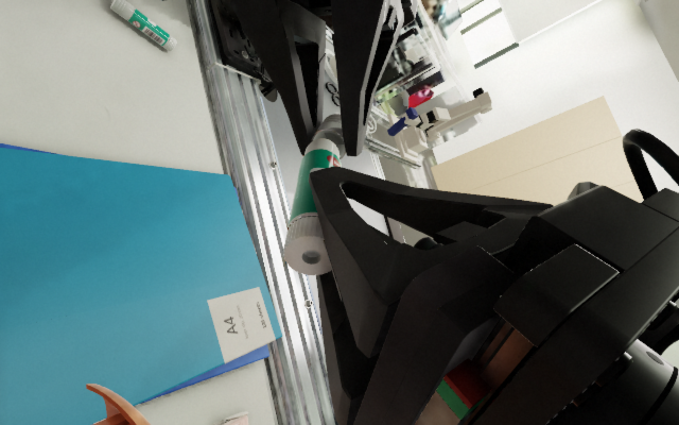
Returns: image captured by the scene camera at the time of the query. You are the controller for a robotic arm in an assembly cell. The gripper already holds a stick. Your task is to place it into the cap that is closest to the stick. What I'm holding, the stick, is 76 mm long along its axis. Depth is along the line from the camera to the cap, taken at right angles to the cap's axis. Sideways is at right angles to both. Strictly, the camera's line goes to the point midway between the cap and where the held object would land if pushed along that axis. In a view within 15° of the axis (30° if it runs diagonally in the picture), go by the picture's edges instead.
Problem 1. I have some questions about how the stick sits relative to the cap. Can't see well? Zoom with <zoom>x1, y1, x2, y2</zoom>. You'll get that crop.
<zoom>230, 110, 380, 260</zoom>
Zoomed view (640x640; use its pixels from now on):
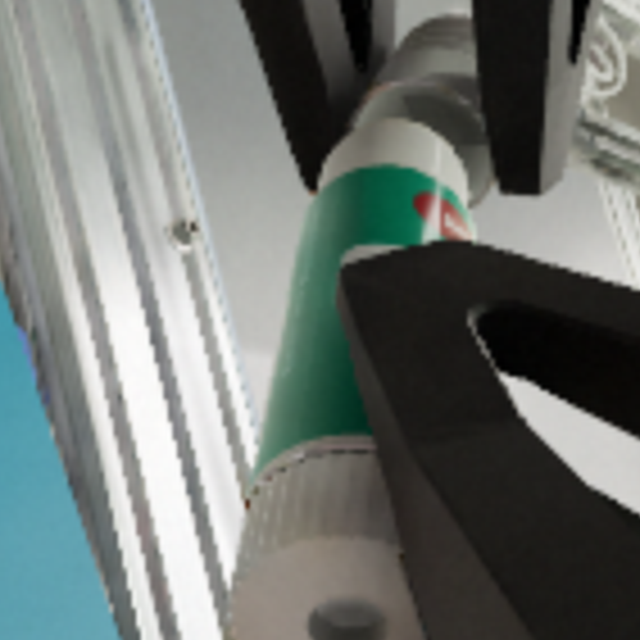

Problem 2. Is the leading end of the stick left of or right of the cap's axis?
Left

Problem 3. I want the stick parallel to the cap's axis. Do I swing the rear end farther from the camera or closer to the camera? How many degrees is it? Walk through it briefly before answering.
Leading end at [395, 176]
50 mm back along its center line: [368, 429]
If it were straight, that would be at [237, 433]
The difference has a component of 58.6 px closer to the camera
At about 7.79 px/mm, that's 58.6 / 7.79 = 7.5 mm
Its rear end leans asin(7.5 / 50) = 9° that way, so its leading end points farther from the camera
Answer: Farther, 9°

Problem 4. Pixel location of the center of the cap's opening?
[422, 151]

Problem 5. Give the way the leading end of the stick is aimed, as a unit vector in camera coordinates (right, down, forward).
[0.01, -0.60, 0.80]

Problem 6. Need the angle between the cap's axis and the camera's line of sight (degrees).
33°

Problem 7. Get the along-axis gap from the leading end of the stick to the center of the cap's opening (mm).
9.9 mm
